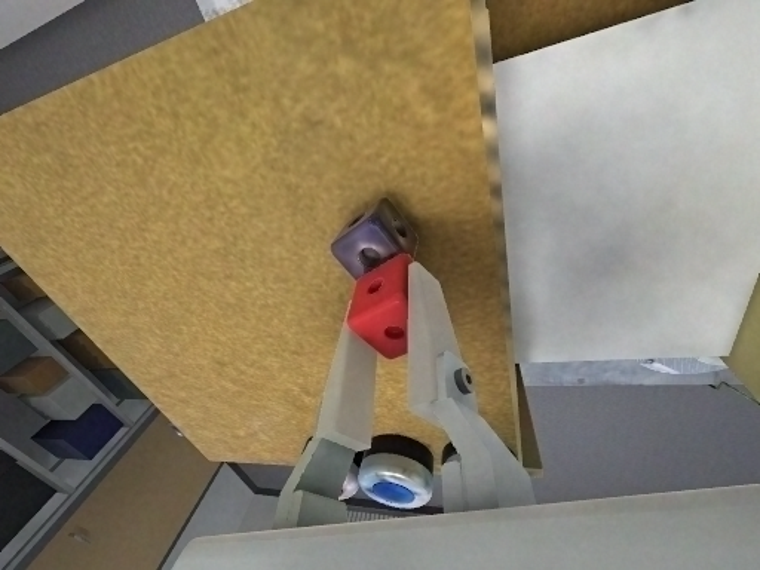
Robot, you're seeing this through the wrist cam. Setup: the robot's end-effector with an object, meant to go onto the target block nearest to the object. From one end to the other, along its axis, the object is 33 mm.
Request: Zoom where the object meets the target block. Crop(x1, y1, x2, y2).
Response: crop(290, 140, 540, 390)
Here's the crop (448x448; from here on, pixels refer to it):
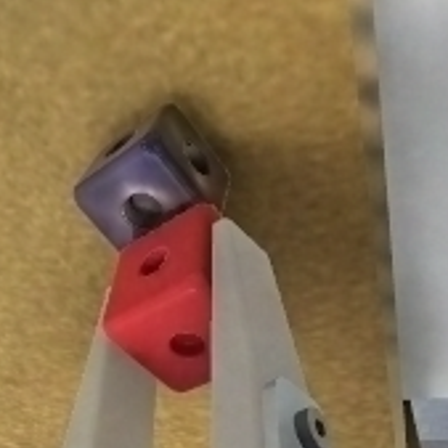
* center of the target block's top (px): (142, 212)
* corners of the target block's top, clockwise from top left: (66, 197), (148, 139), (220, 227), (136, 275)
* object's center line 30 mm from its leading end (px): (188, 336)
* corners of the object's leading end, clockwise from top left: (118, 248), (207, 195), (274, 270), (187, 312)
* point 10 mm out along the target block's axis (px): (133, 230)
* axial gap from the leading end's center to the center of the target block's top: 4.7 mm
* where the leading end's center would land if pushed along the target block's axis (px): (198, 250)
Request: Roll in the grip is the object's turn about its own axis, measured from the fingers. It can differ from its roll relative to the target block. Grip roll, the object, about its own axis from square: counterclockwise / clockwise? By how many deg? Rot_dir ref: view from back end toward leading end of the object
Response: clockwise, 2.1°
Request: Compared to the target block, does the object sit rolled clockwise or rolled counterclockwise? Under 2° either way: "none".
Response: none
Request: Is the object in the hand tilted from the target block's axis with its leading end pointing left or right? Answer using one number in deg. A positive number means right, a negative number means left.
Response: -6.8
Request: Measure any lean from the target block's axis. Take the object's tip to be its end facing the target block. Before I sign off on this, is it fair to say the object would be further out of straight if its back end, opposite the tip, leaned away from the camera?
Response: Yes
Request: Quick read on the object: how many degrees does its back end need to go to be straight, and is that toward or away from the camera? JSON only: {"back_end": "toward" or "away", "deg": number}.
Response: {"back_end": "toward", "deg": 4.9}
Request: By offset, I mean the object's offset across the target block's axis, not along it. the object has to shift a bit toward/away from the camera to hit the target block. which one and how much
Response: toward, 5.7 mm
